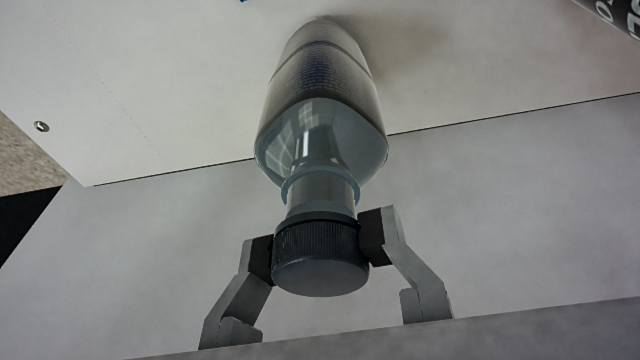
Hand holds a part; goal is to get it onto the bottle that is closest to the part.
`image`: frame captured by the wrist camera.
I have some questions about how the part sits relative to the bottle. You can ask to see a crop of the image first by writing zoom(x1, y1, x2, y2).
zoom(250, 160, 400, 310)
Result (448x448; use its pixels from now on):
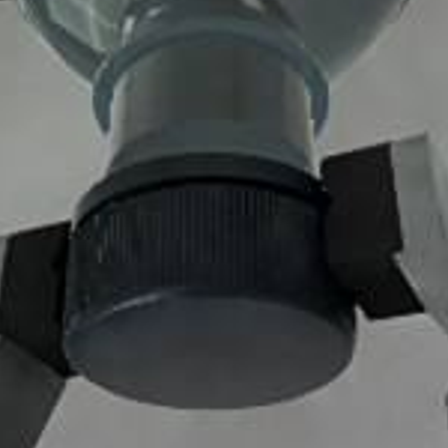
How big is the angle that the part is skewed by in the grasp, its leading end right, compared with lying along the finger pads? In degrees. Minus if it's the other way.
0
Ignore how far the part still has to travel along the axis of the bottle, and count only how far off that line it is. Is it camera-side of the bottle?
Yes.
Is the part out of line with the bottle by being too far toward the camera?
Yes
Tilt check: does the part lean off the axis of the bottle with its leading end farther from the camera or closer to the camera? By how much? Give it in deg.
4° closer
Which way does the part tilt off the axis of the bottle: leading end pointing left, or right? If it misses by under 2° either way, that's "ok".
ok
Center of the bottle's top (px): (210, 188)
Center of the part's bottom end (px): (210, 230)
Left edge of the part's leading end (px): (72, 230)
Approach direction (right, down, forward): [0.00, -0.72, 0.70]
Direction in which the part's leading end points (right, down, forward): [0.00, -0.77, 0.64]
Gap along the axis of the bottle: 11 mm
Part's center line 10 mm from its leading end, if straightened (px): (210, 292)
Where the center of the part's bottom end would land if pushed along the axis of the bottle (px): (210, 168)
